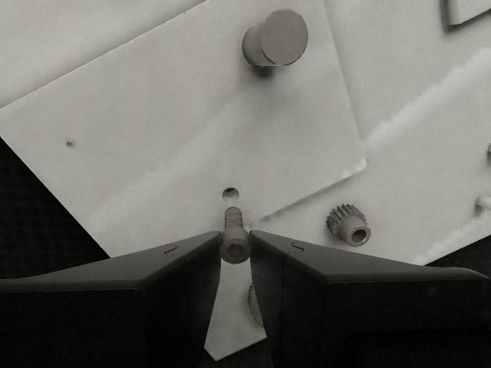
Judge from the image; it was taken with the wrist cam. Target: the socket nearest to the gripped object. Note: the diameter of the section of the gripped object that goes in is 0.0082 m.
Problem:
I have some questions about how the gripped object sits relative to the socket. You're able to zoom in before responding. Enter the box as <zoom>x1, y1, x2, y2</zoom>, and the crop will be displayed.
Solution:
<zoom>190, 170, 300, 280</zoom>
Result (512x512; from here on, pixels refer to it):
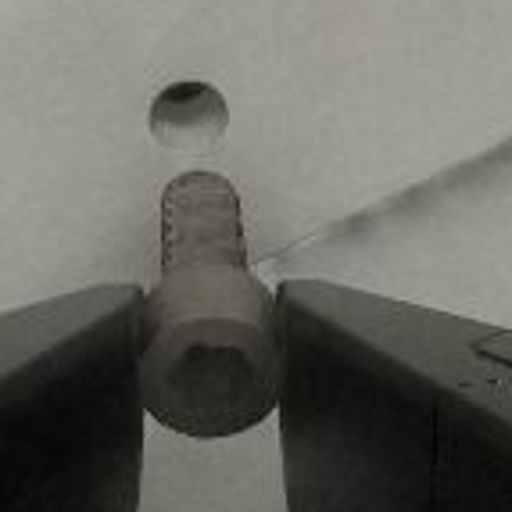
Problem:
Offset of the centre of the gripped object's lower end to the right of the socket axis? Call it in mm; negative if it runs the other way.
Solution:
-1
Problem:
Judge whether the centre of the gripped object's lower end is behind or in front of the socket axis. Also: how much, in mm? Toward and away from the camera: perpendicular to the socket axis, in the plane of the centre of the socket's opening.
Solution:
2 mm behind
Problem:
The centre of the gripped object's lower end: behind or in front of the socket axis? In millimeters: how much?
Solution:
2 mm behind
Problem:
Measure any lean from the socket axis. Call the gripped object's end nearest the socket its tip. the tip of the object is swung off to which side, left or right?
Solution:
right
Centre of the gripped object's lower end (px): [200, 204]
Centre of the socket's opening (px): [188, 118]
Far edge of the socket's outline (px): [196, 152]
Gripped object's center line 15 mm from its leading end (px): [205, 287]
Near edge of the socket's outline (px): [181, 83]
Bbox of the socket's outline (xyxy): [149, 82, 227, 152]
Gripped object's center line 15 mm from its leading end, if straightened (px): [218, 284]
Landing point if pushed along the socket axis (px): [184, 132]
